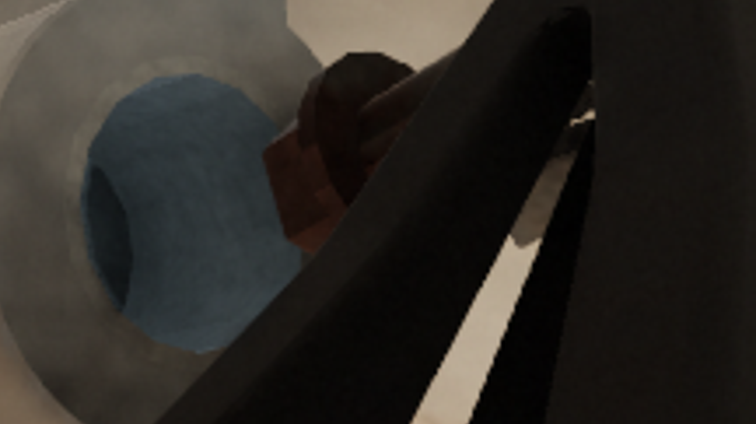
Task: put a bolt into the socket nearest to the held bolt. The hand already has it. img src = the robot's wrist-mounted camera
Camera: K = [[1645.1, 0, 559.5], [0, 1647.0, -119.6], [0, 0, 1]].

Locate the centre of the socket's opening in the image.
(199, 209)
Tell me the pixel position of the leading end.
(328, 194)
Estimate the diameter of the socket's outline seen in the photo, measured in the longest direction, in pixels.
280
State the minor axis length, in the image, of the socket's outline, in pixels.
221
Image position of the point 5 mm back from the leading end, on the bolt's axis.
(367, 171)
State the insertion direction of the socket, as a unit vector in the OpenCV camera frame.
[-0.75, 0.28, 0.59]
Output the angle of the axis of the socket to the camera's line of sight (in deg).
39
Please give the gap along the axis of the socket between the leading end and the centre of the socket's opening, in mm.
3
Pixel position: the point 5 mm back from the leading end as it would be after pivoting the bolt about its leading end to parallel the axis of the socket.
(367, 184)
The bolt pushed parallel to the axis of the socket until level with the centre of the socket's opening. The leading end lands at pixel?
(309, 199)
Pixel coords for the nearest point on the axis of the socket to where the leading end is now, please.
(218, 204)
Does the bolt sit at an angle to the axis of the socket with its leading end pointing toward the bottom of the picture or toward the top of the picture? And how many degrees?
12° down
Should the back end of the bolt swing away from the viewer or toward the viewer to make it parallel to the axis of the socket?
Toward
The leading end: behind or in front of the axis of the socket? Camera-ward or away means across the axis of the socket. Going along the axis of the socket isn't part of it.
Behind
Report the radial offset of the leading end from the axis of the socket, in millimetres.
12
